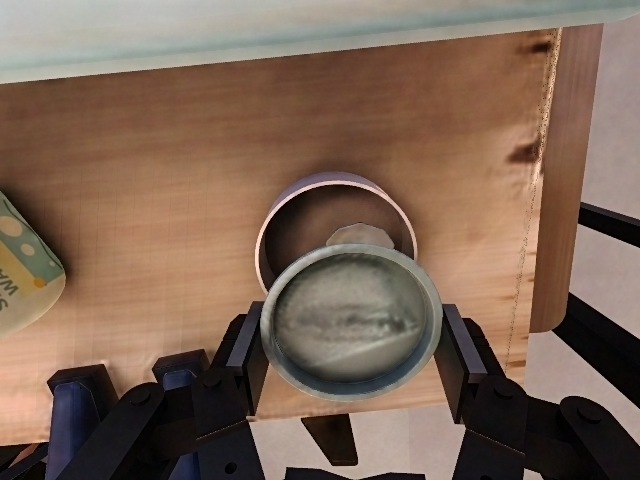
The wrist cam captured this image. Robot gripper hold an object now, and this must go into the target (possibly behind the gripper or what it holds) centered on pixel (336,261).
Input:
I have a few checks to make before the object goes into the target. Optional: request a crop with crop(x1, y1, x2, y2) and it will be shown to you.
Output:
crop(190, 80, 550, 440)
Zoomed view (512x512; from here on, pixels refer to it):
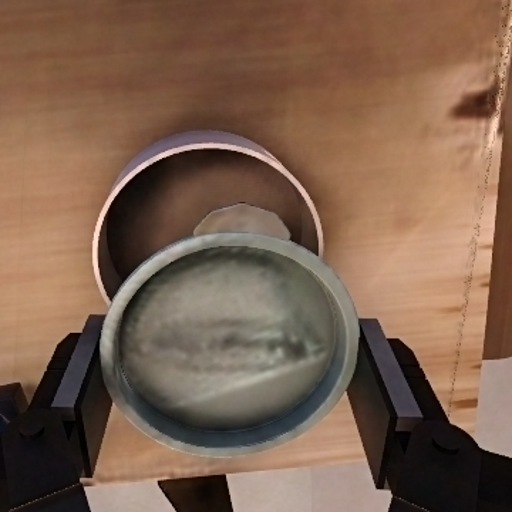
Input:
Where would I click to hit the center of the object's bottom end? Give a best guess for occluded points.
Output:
(226, 337)
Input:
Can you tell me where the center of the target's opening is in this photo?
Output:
(208, 258)
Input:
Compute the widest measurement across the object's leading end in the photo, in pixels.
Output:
212 px
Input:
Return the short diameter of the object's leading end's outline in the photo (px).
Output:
183 px
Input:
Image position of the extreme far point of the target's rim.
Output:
(225, 353)
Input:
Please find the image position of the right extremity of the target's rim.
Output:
(319, 239)
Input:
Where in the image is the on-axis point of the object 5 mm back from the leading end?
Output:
(229, 347)
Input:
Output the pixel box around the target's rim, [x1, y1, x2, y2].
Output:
[98, 149, 318, 352]
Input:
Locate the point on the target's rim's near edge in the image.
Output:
(189, 149)
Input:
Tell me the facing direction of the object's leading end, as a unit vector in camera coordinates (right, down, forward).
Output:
[-0.04, -0.34, 0.94]
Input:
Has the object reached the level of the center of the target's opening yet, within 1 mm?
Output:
no
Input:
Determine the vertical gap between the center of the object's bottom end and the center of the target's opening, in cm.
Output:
0.78 cm
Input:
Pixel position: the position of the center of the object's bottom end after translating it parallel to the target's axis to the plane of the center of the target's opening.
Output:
(224, 322)
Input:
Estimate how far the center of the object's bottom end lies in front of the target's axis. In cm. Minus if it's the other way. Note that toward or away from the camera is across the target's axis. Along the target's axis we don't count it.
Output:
-2.01
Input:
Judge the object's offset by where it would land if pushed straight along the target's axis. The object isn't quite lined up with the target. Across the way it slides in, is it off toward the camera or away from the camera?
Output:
away
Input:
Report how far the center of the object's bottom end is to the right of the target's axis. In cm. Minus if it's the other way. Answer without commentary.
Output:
0.13
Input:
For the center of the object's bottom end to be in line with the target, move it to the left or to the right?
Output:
left
